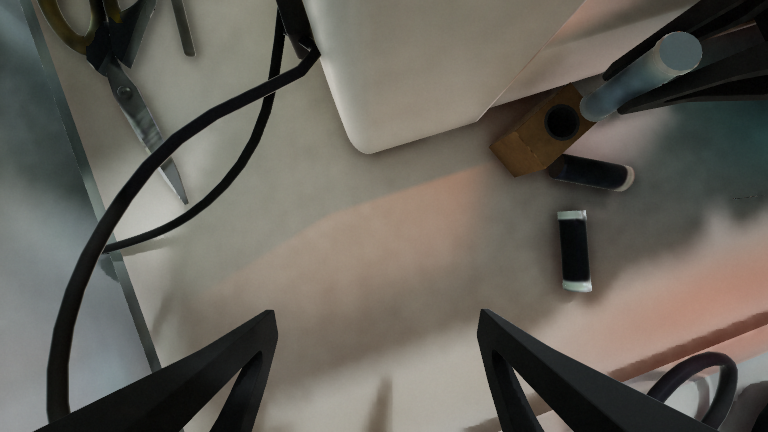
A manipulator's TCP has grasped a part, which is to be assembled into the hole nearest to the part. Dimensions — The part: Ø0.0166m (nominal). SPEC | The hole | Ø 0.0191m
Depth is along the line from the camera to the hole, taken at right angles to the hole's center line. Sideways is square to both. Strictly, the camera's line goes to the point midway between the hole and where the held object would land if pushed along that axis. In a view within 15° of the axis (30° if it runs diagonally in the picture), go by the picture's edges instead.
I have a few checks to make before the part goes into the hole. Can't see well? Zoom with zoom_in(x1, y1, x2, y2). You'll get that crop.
zoom_in(450, 0, 710, 260)
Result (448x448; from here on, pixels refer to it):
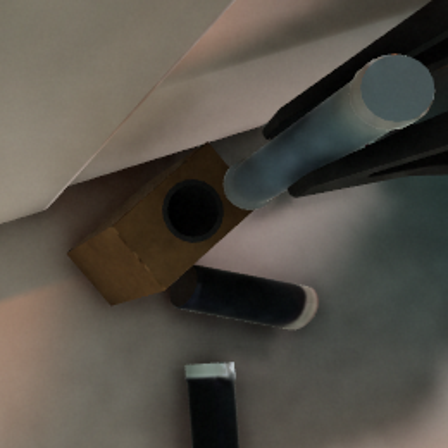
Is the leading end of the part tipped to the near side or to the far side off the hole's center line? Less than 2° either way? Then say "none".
far side
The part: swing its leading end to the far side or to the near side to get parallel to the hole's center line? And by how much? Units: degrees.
near side, 5°
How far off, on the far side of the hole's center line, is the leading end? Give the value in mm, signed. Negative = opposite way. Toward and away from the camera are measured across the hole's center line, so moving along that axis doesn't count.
+3.1
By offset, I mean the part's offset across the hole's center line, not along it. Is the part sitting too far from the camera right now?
Yes
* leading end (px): (248, 185)
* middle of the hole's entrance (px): (193, 210)
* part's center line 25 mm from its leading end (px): (309, 146)
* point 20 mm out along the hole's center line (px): (234, 190)
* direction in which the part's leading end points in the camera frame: [0.07, 0.05, 1.00]
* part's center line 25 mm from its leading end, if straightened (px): (320, 149)
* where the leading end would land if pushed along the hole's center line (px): (201, 209)
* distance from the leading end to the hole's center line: 3.2 mm
